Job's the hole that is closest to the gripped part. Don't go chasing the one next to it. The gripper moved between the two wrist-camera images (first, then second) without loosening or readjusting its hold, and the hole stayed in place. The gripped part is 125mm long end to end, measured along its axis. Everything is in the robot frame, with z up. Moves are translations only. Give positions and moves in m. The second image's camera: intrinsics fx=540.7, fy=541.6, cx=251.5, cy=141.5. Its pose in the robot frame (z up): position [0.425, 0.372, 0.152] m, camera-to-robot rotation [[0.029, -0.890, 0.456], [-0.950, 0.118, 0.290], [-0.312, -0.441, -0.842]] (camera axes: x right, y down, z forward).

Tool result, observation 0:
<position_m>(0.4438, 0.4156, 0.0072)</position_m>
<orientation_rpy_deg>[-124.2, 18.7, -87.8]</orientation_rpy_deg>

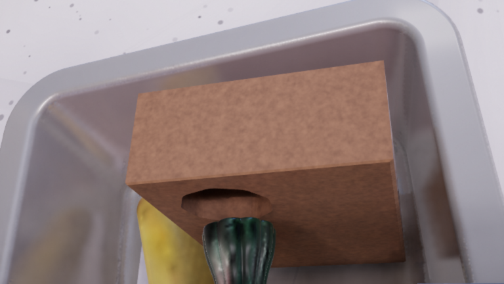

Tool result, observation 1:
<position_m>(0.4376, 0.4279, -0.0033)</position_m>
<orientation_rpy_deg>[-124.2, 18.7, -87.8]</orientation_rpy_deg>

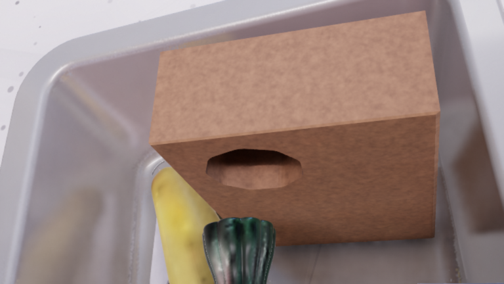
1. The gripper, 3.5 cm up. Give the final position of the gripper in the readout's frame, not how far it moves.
(0.4376, 0.4279, 0.0317)
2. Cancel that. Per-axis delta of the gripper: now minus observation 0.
(-0.0062, 0.0123, -0.0105)
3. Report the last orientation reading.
[-124.2, 18.7, -87.8]
